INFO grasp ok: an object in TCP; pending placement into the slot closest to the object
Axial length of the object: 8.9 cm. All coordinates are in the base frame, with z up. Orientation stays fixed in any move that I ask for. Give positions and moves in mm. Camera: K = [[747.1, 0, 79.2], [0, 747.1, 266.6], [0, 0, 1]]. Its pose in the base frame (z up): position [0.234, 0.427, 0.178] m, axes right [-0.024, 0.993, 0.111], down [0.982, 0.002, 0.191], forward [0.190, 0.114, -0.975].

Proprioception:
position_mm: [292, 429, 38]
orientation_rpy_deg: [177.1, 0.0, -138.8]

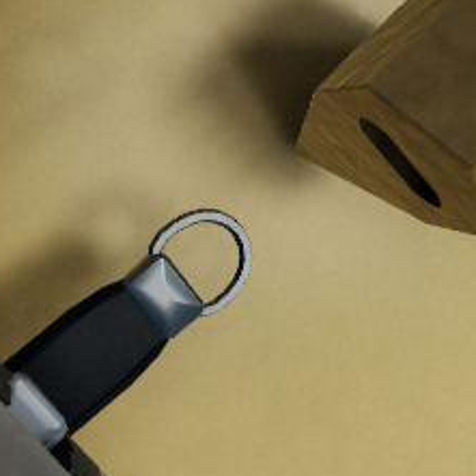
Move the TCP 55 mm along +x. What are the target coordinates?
[347, 429, 38]
